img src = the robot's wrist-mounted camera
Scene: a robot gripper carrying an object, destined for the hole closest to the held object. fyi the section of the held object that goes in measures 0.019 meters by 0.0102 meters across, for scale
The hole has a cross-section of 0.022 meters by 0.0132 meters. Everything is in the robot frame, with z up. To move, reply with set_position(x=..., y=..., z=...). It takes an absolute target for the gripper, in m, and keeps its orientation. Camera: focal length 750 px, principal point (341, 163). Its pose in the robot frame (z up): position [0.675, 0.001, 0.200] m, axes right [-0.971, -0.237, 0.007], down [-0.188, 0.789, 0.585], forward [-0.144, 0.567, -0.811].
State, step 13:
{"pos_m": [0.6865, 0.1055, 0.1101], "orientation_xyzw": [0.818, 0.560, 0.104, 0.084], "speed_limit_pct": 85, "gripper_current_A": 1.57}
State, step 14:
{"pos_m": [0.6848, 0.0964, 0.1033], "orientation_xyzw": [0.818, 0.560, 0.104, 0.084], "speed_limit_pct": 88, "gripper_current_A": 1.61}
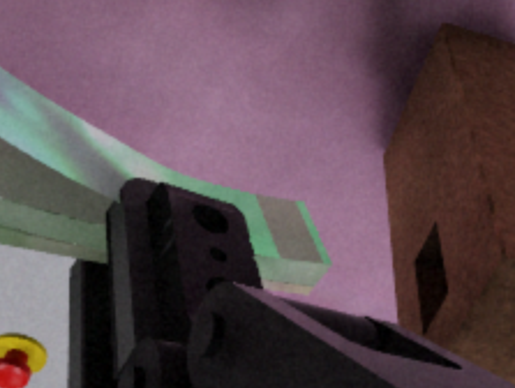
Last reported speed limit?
88%
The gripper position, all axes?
[0.6848, 0.0964, 0.1033]
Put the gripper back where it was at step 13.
set_position(x=0.6865, y=0.1055, z=0.1101)
